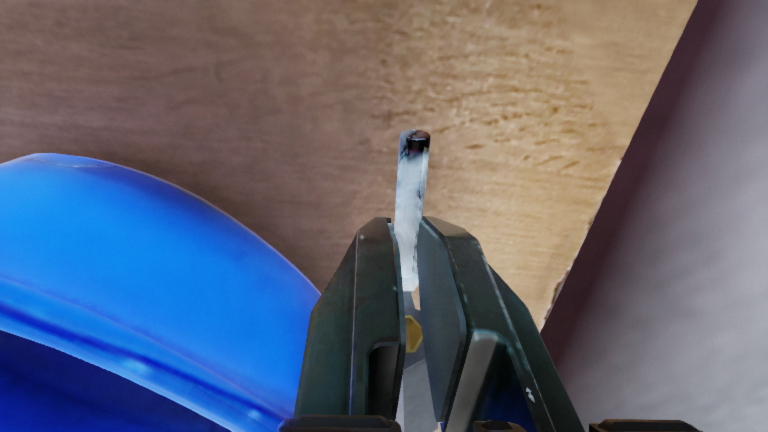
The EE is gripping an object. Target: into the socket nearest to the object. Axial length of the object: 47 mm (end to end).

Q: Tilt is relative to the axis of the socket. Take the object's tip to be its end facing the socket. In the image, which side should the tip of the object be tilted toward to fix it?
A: Right

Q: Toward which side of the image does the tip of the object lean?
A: Left

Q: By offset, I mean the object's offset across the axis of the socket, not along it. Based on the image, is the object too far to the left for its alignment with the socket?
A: No
